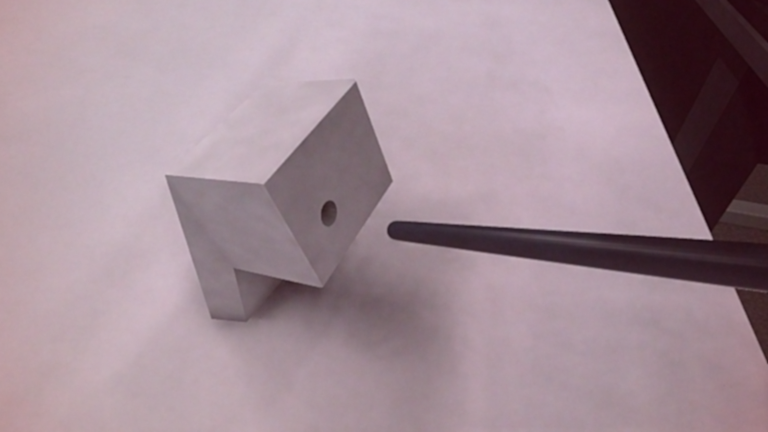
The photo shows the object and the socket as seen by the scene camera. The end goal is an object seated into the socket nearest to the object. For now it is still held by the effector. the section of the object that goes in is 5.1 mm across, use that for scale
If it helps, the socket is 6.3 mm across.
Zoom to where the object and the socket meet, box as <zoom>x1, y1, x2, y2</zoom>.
<zoom>270, 70, 520, 320</zoom>
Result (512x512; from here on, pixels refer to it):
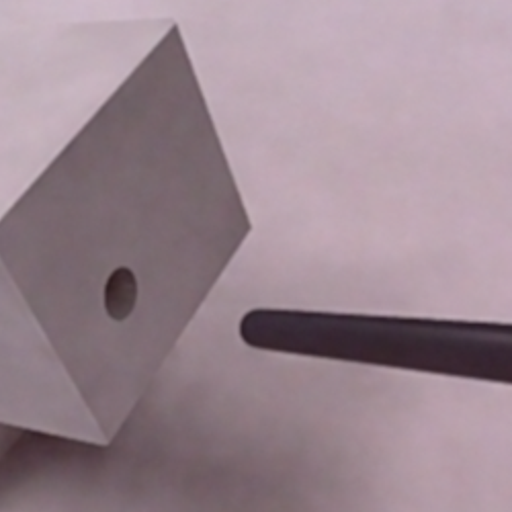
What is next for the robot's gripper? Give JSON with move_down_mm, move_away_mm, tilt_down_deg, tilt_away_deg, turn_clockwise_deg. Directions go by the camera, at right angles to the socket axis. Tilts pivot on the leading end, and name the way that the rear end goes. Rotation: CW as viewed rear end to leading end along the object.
{"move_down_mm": -1.9, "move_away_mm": -1.5, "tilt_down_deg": 2, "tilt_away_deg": 2, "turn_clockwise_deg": 0}
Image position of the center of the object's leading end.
[243, 327]
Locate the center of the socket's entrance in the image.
[121, 293]
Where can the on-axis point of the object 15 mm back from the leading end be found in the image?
[369, 339]
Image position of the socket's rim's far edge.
[137, 296]
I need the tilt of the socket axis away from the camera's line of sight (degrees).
53 deg
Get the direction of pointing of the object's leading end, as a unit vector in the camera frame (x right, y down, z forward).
[-0.84, -0.07, 0.54]
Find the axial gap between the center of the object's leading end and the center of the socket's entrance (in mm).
16 mm
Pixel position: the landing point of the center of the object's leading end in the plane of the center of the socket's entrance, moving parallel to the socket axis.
[126, 311]
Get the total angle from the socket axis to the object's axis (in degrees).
2 deg
